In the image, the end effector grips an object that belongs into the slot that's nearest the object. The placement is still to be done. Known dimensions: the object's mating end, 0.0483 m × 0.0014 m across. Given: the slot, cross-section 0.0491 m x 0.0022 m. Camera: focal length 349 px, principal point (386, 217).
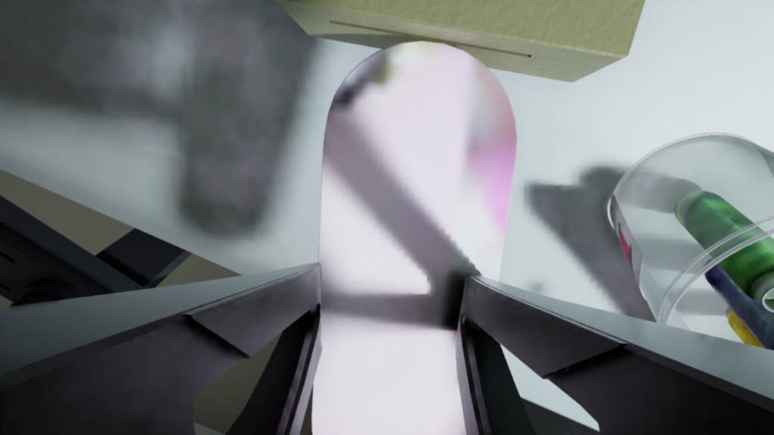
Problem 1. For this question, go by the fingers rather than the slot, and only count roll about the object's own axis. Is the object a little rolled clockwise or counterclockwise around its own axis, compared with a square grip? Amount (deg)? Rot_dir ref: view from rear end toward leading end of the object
4° counterclockwise
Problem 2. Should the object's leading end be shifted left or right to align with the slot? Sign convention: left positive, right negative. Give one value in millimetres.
+0.1
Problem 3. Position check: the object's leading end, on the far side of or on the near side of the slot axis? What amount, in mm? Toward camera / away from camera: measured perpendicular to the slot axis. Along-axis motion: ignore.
0.1 mm to the far side
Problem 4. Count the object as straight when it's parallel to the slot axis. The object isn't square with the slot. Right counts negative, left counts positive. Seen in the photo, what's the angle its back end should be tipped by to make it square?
7°
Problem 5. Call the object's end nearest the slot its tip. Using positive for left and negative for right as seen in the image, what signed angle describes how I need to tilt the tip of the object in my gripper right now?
-7°
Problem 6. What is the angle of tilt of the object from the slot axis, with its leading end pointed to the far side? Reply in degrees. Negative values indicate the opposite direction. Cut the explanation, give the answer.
+1
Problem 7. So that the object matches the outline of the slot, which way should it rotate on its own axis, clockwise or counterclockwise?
Counterclockwise
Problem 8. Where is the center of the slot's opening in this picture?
(427, 38)
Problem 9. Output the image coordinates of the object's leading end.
(427, 41)
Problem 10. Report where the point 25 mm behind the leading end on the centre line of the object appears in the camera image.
(417, 148)
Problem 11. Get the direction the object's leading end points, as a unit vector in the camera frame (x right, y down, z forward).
[0.07, -0.98, -0.18]
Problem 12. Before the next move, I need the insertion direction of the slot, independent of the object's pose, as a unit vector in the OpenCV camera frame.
[0.19, -0.96, -0.20]
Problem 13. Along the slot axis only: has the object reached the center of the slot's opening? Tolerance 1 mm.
Yes
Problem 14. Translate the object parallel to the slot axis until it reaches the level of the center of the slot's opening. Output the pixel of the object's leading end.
(427, 38)
